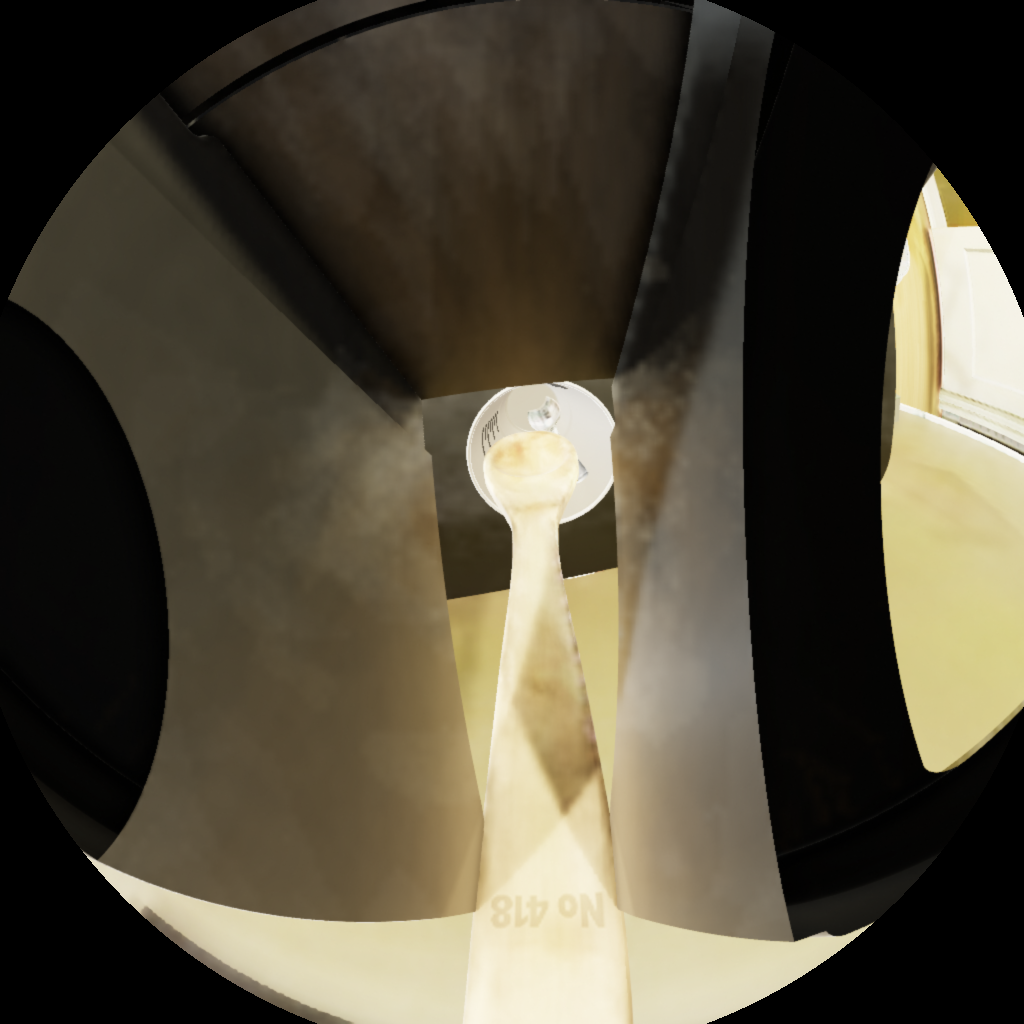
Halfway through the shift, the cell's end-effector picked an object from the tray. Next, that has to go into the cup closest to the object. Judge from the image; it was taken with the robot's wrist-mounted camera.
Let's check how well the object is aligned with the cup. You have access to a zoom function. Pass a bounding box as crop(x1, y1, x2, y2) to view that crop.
crop(360, 230, 730, 600)
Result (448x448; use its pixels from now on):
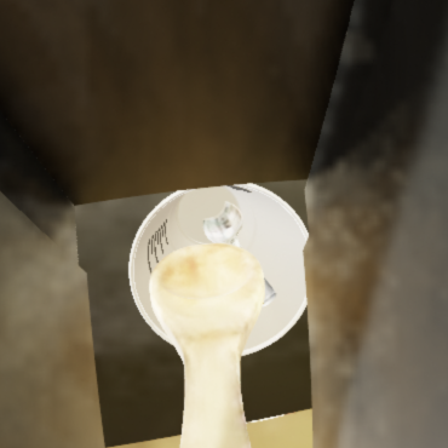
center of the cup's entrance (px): (223,274)
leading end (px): (203,249)
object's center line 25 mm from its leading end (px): (204,265)
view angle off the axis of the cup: 17.8 degrees
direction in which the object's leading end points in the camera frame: [0.02, -0.46, 0.89]
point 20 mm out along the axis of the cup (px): (226,287)
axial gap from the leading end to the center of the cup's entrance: 9.0 mm
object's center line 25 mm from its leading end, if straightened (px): (205,263)
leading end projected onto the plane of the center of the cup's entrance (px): (203,245)
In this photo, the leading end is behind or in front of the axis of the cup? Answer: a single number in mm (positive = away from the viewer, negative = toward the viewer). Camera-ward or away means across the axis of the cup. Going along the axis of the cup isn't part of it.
-17.4
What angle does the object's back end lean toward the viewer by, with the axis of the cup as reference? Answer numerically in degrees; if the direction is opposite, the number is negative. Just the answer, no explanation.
-1.7
